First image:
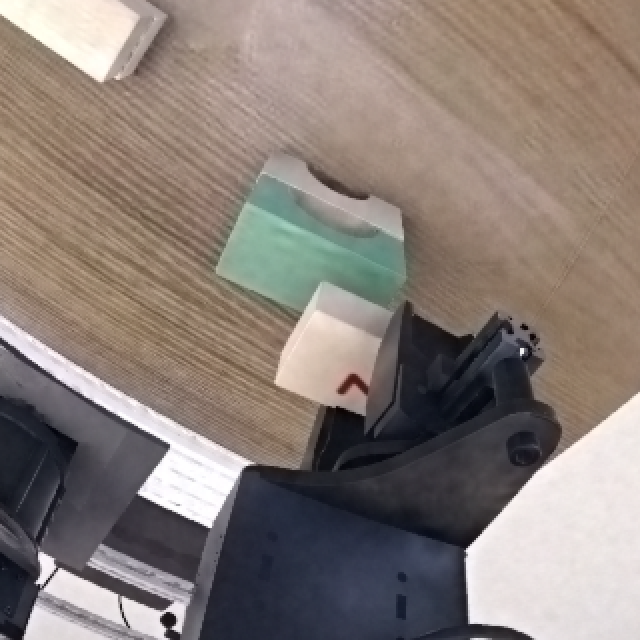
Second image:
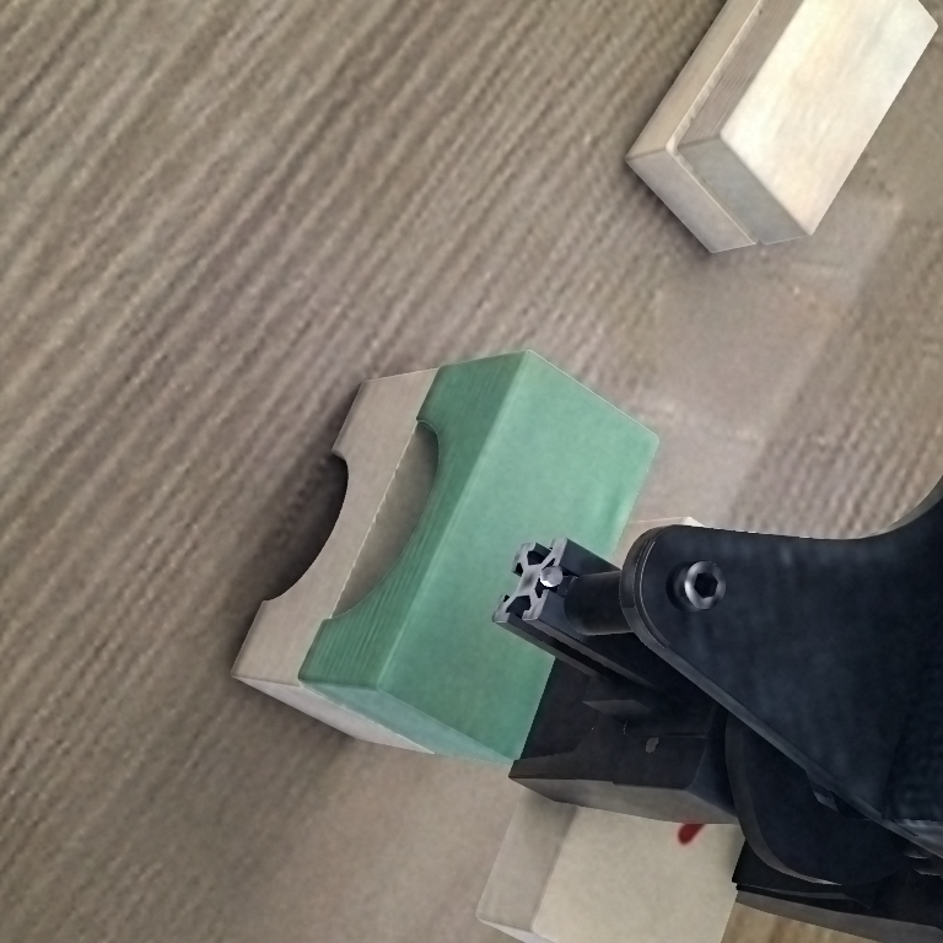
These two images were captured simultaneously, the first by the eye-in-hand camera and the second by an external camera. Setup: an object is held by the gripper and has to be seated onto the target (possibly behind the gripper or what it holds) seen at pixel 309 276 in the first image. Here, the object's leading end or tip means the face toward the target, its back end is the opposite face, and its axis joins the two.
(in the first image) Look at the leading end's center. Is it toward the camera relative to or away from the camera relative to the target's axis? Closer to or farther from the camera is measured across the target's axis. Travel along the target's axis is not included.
Away
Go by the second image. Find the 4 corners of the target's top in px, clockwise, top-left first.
[529, 344], [666, 437], [526, 771], [375, 689]
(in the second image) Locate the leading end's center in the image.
[629, 755]
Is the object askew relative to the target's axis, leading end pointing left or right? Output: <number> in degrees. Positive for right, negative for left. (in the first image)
3.0
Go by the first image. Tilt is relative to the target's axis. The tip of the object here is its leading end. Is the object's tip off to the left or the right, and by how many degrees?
The right, 3.0°
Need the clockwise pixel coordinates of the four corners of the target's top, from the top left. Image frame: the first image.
[245, 201], [408, 278], [366, 342], [212, 274]
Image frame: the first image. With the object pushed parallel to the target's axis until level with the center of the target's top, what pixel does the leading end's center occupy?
[388, 292]
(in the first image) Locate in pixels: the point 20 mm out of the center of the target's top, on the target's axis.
[303, 309]
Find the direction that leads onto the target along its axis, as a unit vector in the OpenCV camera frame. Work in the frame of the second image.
[-0.52, 0.03, 0.85]
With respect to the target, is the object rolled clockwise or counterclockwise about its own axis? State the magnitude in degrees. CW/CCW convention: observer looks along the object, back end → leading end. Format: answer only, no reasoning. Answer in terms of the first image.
Counterclockwise, 0.4 degrees
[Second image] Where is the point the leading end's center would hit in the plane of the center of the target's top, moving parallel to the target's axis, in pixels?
[496, 731]
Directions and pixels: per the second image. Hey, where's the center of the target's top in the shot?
[528, 556]
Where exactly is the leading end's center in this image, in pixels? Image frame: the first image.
[393, 357]
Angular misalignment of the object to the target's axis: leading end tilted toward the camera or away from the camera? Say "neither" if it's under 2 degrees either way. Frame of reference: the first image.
neither
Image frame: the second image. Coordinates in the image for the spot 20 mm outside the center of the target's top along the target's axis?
[599, 558]
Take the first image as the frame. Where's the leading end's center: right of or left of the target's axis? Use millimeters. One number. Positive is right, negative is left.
27.9
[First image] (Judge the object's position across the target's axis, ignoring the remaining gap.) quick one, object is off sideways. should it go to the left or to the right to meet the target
to the left
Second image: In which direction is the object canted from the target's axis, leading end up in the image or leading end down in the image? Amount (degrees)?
Down, 2.9 degrees
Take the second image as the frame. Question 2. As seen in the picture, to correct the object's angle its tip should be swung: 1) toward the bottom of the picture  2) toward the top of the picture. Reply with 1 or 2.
2
